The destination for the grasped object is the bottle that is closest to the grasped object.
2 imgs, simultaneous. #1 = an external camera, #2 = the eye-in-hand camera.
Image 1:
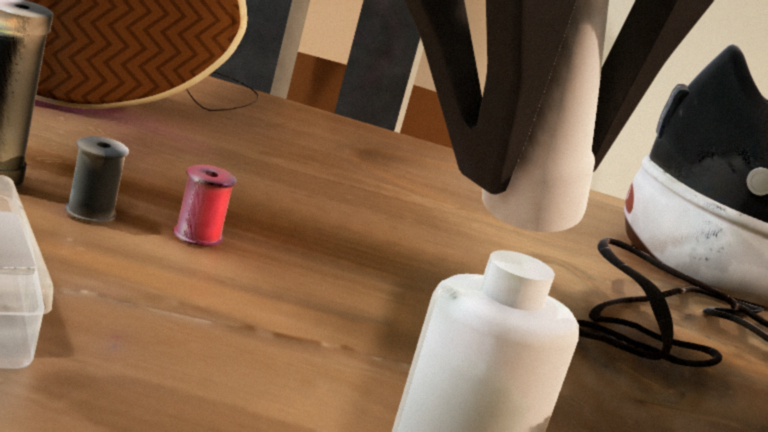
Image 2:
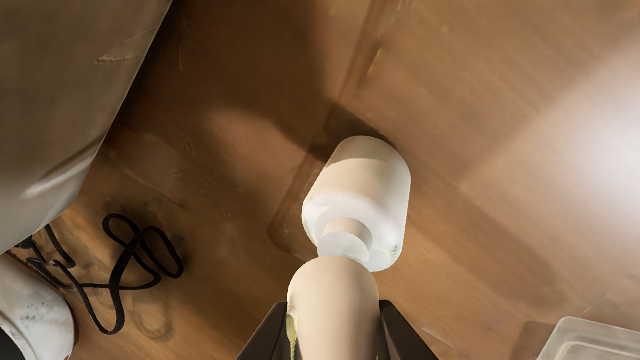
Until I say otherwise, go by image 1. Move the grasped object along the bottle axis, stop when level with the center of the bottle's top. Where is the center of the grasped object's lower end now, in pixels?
[514, 259]
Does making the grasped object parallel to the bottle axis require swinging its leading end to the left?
yes
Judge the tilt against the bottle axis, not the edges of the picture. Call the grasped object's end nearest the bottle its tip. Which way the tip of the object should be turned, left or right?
It should be turned to the left.
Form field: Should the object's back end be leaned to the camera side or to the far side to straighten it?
The back end should be leaned 14° to the far side.
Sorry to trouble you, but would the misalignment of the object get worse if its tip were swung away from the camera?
Yes
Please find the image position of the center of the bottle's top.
[522, 264]
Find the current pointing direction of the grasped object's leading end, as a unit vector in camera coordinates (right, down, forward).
[-0.12, 0.84, 0.54]
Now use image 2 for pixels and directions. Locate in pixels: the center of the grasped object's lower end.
[333, 292]
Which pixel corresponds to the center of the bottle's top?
[342, 253]
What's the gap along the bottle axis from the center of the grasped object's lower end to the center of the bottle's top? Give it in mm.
14.4 mm
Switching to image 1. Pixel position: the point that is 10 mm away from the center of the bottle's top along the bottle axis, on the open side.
[535, 226]
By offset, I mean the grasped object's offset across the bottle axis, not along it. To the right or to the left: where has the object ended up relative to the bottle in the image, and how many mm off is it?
To the left, 2.2 mm
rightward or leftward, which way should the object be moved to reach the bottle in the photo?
rightward
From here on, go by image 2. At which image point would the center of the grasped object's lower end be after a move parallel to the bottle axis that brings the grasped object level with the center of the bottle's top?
[344, 260]
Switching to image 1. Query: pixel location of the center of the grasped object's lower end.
[532, 203]
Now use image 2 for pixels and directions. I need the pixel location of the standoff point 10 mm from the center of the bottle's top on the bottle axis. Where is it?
[334, 274]
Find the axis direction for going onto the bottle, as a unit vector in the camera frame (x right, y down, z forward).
[0.26, -0.44, 0.86]
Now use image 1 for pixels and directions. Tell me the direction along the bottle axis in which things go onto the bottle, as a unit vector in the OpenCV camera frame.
[-0.26, 0.91, 0.33]
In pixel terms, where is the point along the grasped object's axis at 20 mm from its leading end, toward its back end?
[549, 128]
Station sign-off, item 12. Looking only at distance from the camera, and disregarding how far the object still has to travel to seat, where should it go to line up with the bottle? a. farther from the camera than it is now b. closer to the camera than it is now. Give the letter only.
b
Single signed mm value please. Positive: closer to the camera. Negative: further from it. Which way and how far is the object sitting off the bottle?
-1.6
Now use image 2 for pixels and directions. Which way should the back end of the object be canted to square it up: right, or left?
It should be canted left.
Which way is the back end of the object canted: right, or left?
It's canted right.
